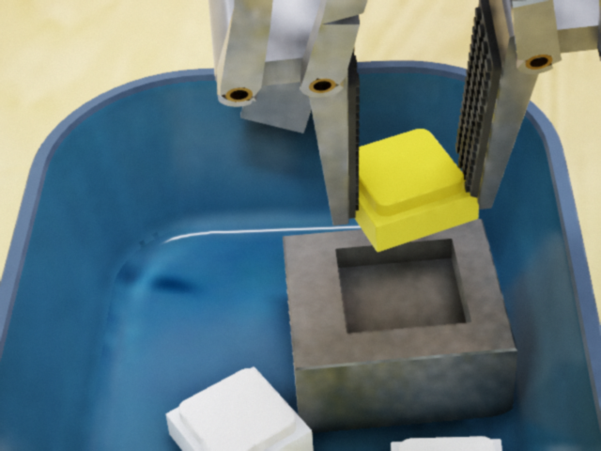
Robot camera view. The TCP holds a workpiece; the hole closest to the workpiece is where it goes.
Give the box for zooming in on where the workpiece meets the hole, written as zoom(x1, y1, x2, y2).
zoom(280, 60, 550, 330)
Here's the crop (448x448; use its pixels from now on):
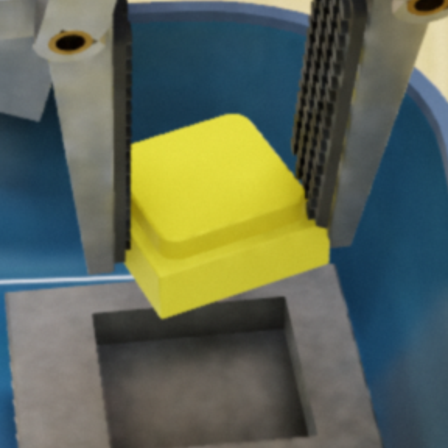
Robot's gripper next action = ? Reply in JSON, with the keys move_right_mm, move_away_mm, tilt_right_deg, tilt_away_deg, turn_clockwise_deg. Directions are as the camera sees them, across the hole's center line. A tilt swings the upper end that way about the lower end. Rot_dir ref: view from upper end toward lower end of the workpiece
{"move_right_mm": -1.0, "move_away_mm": -1.4, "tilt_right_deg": 1, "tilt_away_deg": 1, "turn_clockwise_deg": 18}
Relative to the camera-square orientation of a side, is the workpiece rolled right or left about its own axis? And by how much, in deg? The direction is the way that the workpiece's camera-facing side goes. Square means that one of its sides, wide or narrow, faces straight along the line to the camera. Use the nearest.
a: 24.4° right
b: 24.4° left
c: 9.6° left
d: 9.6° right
a
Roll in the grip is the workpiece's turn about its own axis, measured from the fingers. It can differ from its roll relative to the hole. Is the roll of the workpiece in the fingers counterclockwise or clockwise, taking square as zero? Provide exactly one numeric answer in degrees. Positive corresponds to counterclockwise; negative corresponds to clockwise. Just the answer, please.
17.3
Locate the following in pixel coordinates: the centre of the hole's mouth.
(201, 372)
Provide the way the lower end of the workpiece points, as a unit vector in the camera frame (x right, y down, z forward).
[0.07, 0.74, 0.67]
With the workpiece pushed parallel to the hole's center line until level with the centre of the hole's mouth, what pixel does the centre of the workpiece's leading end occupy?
(206, 366)
